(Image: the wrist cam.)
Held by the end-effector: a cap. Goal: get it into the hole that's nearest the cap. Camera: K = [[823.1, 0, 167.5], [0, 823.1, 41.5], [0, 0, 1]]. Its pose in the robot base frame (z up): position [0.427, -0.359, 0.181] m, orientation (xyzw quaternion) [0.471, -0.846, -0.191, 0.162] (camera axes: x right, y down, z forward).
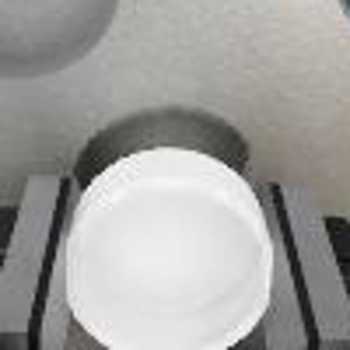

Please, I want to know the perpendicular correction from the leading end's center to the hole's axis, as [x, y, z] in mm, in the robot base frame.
[-0.3, -0.4, 0.0]
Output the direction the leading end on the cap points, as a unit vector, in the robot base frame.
[-0.21, 0.02, -0.98]
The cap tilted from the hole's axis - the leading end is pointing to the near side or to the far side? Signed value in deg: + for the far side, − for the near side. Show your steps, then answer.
If it were straight, the cap would be seen about 42° from end-on
It's seen about 31° from end-on
Its rear end leans 42 - 31 = 11° to the near side, so its leading end points to the far side
Answer: 11
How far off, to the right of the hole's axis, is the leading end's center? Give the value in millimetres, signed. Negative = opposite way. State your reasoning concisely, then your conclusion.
Leading end at x=168, y=229, hole at x=164, y=183
Gap along the axis ≈ 12.2 mm
Pushed straight in, it lands at x=161, y=183
Its miss has a component of 2.6 px left
Scale that way ≈ 5.57 px/mm
Offset = 2.6 / 5.57 = 0.5 mm
Answer: -0.5
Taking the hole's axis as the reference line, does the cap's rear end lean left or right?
left
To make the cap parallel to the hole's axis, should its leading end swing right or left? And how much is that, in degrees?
left, 4 deg
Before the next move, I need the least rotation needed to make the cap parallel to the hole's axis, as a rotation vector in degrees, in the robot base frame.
[-1, -12, 0]
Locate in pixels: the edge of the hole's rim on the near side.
x=153, y=107
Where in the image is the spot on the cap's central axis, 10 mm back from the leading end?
x=168, y=263
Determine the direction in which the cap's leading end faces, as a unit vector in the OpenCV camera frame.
[-0.01, -0.30, 0.95]
